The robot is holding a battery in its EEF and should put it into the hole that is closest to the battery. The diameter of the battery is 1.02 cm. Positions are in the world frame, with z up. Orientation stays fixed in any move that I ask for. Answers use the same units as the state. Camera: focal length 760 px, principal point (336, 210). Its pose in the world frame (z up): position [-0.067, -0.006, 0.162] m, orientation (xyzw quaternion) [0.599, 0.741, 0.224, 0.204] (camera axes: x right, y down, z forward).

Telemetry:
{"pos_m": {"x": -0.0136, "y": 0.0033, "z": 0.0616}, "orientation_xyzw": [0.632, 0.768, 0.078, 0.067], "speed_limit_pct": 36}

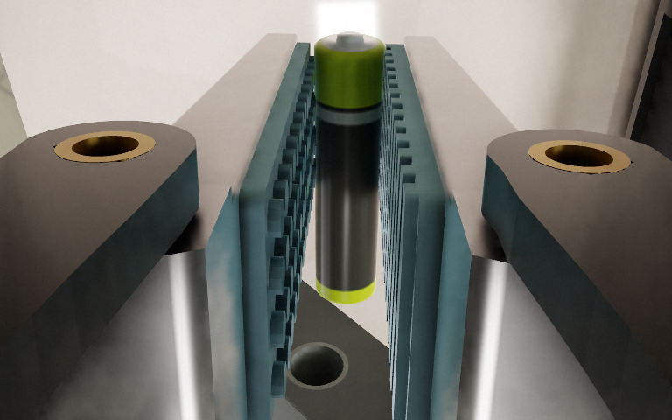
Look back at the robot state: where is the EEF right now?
{"x": -0.0136, "y": 0.0033, "z": 0.0616}
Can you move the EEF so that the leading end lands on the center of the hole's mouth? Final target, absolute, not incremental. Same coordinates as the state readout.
{"x": 0.0157, "y": 0.0033, "z": 0.0524}
